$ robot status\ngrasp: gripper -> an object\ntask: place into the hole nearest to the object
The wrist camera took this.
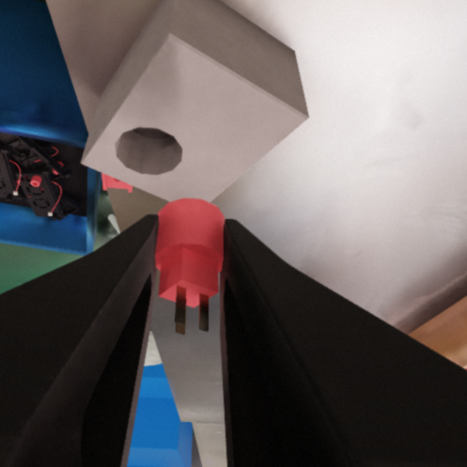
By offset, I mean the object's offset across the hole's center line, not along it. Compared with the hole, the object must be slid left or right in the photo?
Left
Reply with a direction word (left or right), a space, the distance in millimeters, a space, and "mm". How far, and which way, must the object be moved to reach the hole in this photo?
left 13.9 mm
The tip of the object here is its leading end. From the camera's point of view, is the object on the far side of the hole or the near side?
The near side
